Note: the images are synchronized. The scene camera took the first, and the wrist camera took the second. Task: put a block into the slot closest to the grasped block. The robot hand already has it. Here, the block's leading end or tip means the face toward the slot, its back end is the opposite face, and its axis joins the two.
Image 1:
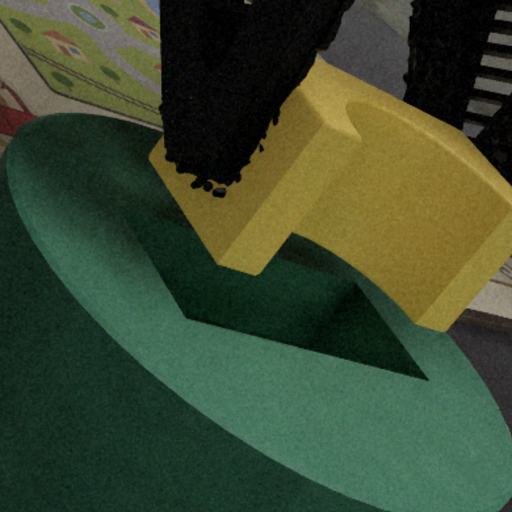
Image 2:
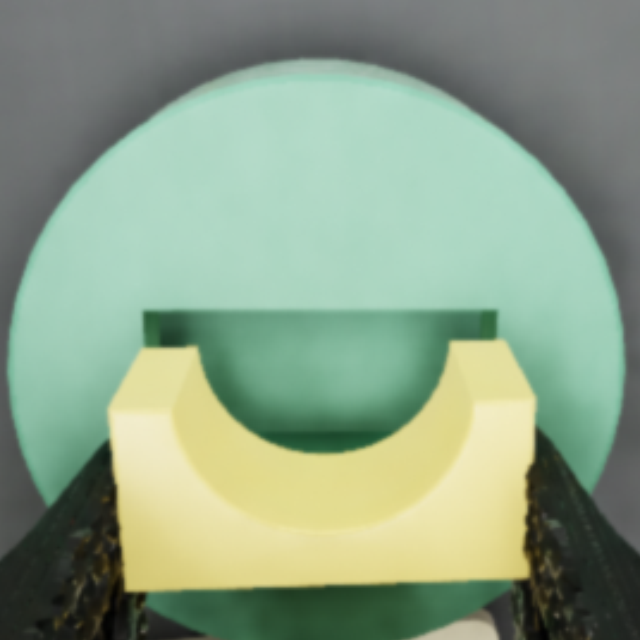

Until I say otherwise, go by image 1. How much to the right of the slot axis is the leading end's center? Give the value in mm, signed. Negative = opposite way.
-2
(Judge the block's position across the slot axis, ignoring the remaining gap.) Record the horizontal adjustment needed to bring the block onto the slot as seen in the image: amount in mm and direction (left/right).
2 mm right
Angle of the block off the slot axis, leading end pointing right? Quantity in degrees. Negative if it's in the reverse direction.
-1
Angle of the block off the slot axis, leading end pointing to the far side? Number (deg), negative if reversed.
0
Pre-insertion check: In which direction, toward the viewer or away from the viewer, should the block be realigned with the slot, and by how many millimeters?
Toward the viewer, 1 mm
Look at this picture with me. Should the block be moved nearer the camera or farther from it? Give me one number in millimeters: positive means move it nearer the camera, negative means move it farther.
+1 mm
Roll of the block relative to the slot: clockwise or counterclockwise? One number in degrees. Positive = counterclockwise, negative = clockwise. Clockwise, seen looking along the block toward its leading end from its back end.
+1
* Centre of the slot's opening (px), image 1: [282, 298]
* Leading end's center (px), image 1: [303, 252]
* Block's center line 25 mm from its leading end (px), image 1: [389, 141]
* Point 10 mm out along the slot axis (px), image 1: [314, 255]
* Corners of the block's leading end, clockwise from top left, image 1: [145, 159], [371, 241], [443, 334], [215, 266]
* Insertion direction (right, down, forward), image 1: [-0.59, 0.74, 0.32]
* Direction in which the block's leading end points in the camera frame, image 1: [-0.60, 0.73, 0.32]
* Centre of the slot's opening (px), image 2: [322, 392]
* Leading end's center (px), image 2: [326, 422]
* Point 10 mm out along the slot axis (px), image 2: [322, 414]
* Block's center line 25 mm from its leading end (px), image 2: [326, 488]
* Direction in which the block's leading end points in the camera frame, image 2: [-0.05, -0.30, 0.95]
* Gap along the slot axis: 9 mm
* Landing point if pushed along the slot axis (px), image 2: [326, 402]
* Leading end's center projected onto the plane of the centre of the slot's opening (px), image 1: [274, 290]
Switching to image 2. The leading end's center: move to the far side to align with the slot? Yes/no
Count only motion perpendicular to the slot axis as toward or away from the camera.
No
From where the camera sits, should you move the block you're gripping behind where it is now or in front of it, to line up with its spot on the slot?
In front
